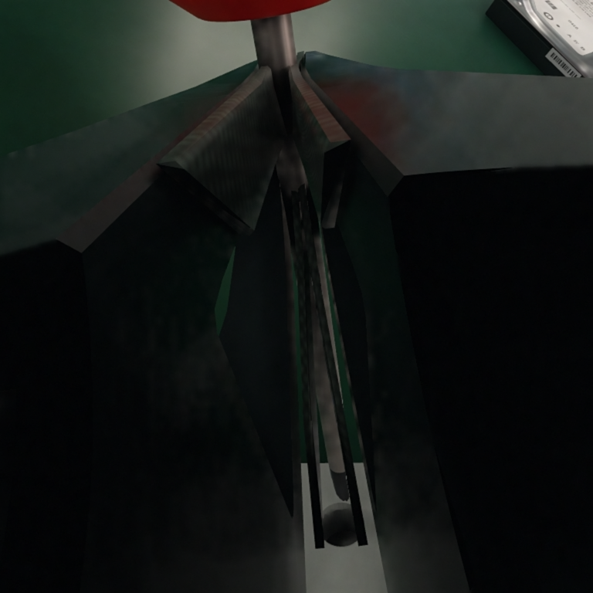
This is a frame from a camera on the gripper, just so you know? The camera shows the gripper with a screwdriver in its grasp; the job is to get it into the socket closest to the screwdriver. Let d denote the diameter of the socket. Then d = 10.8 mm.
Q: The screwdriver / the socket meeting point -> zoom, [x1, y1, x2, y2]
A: [260, 430, 400, 570]
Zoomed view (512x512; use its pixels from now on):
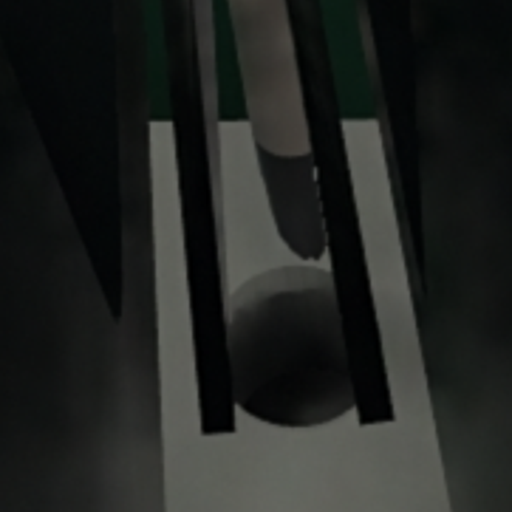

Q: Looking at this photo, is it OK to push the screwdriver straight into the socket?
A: Not yet. Shift the screwdriver 3 mm to the near side. Then guide it straight in.

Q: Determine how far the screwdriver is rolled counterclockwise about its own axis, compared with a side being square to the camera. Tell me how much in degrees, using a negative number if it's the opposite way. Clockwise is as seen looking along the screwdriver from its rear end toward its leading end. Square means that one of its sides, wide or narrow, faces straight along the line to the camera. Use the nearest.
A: -8

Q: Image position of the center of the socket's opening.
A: (296, 343)

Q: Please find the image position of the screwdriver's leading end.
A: (311, 253)

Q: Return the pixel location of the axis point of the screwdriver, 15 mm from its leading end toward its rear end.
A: (289, 109)

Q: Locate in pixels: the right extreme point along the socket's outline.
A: (381, 332)

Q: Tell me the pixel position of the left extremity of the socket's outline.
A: (211, 354)

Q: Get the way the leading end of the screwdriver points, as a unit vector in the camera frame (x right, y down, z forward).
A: [0.14, 0.79, 0.60]

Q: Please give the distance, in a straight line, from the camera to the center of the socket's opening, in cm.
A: 13.6 cm

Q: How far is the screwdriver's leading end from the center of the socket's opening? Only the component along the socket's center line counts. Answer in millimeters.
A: 4 mm

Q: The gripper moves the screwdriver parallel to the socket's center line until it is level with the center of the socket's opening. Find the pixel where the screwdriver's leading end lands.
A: (316, 290)

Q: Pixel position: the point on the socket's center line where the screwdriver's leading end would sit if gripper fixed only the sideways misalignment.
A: (290, 306)

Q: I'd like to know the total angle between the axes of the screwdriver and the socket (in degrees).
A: 1 degree
